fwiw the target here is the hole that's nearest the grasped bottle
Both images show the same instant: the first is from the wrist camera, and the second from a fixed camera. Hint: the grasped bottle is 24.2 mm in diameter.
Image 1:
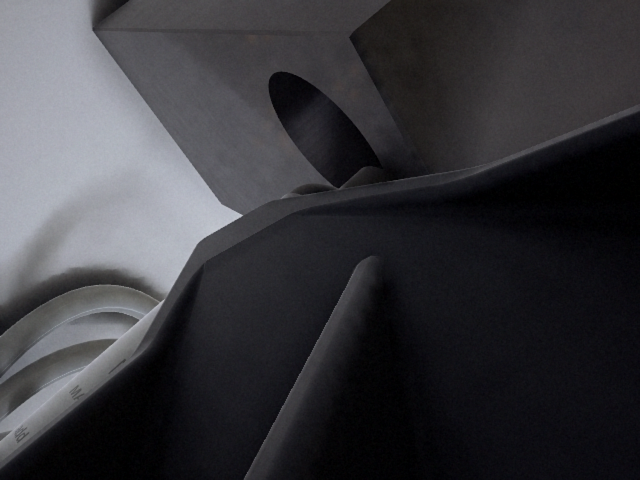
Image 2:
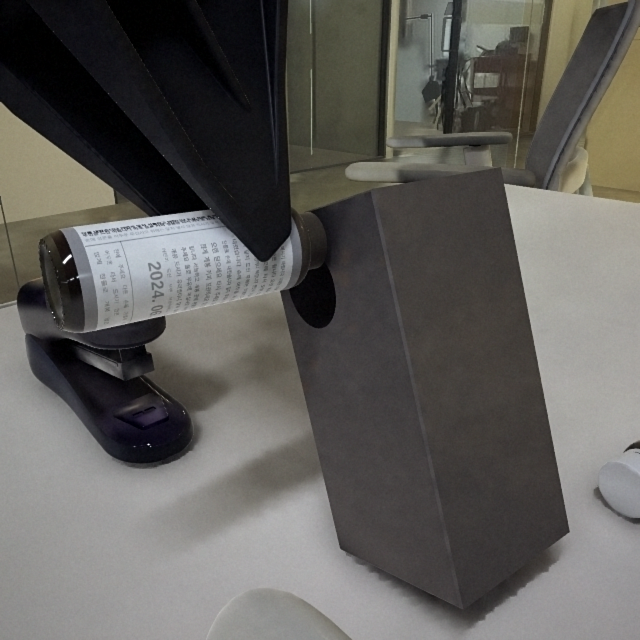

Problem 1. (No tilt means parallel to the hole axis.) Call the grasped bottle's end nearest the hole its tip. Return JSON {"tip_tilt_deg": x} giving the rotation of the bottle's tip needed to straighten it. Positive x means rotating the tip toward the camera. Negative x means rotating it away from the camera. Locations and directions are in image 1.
{"tip_tilt_deg": 2}

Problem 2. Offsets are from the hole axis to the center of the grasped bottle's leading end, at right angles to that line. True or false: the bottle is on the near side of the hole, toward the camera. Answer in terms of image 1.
True

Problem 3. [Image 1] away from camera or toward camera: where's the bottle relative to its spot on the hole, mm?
toward camera, 7.5 mm

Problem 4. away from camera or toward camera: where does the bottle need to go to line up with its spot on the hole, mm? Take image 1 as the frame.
away from camera, 7.5 mm

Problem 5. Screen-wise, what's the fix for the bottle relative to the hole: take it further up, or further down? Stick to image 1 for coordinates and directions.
Take it further up on the screen.

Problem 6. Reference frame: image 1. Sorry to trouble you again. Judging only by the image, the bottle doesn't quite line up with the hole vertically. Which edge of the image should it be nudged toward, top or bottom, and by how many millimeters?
Top, 14.2 mm

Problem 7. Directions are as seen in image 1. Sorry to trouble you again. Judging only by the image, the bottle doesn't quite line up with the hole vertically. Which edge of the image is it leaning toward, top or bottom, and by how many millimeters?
Bottom, 14.2 mm
